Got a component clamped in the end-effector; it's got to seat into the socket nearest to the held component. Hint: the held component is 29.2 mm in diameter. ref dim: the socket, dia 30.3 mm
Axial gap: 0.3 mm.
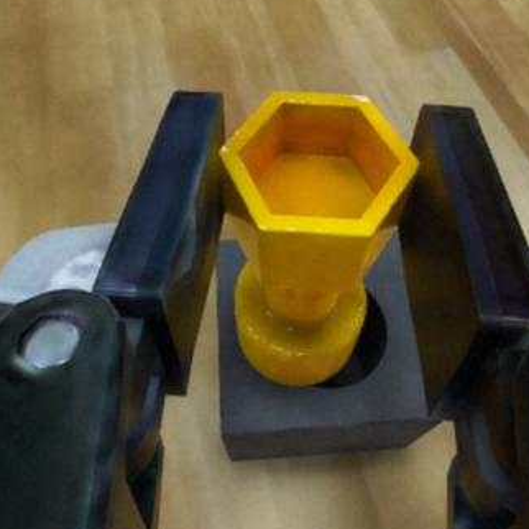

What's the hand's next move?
Shift the component 7.2 mm right and 2.2 mm away from the camera. Then guide it straight in.

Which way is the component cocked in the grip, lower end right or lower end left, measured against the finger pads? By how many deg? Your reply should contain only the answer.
0°
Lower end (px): (296,327)
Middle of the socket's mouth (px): (326,326)
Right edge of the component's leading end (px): (354,341)
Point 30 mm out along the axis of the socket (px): (341,272)
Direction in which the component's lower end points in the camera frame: [0.01, 0.55, 0.84]
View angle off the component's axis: 21°
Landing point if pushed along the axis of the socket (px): (296,328)
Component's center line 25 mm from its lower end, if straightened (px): (302,284)
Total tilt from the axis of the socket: 0°
